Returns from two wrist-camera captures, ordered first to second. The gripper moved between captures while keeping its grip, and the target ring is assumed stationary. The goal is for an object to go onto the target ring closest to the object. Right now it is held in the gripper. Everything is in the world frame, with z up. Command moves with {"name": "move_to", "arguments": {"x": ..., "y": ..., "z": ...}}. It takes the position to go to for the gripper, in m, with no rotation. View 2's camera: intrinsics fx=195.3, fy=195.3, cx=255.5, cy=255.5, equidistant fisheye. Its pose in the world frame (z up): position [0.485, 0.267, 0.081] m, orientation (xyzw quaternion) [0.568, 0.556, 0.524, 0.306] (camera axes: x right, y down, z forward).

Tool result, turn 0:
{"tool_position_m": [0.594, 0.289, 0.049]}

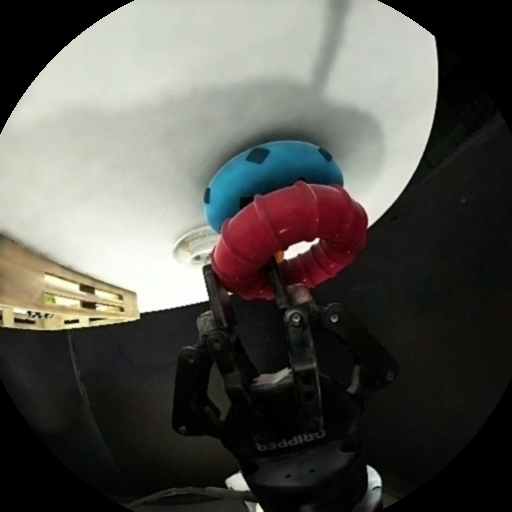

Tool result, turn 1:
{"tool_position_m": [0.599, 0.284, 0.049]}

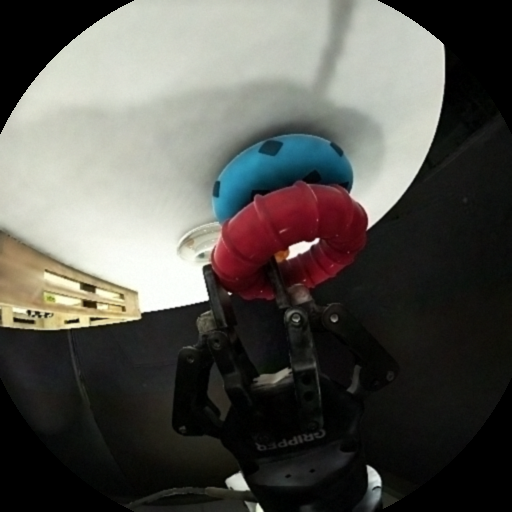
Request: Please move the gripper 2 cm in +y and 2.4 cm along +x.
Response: {"name": "move_to", "arguments": {"x": 0.623, "y": 0.304, "z": 0.049}}
